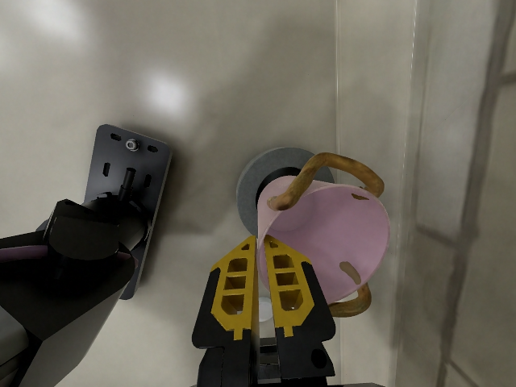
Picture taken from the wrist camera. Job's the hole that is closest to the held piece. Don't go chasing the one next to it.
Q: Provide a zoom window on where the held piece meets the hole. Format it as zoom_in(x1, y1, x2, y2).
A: zoom_in(200, 140, 370, 310)
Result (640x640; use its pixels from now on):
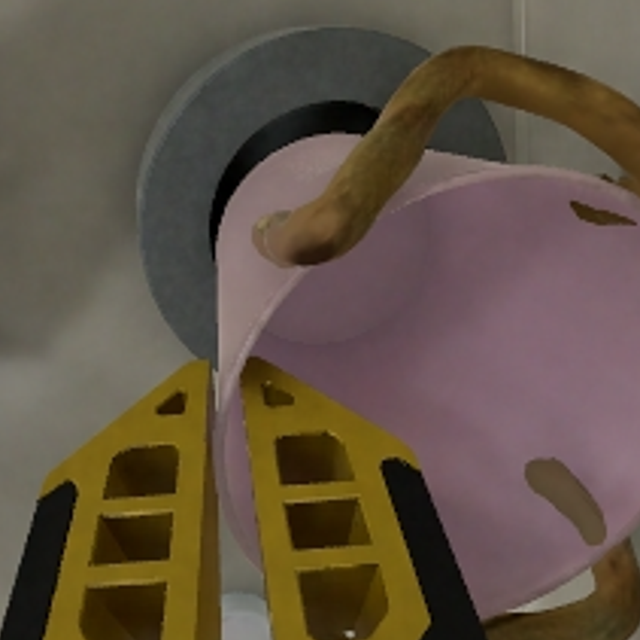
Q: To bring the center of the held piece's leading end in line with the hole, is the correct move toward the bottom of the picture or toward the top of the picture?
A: Up
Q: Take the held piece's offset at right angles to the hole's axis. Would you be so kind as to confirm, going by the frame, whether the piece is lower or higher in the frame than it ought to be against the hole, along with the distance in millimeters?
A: Lower, 4.2 mm
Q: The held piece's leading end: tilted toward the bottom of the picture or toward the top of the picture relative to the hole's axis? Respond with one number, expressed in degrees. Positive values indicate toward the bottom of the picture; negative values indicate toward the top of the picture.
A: -5
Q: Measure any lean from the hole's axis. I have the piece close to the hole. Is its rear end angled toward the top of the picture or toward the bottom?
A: Bottom
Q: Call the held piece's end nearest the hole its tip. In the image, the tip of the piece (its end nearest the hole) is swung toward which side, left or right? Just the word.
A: left
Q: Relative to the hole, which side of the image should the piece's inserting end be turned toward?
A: Right
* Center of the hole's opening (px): (331,225)
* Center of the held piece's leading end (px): (327,244)
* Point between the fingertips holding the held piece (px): (225,369)
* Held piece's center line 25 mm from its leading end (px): (355,278)
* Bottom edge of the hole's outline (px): (327,339)
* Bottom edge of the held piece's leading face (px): (320,344)
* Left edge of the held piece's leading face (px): (215,250)
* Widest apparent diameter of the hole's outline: 249 px
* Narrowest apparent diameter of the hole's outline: 228 px
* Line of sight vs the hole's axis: 23°
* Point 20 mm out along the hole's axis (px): (352,244)
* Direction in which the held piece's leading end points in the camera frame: [-0.17, -0.32, 0.93]
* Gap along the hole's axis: 5.8 mm
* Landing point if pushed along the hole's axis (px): (322,238)
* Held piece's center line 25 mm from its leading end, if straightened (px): (353,271)
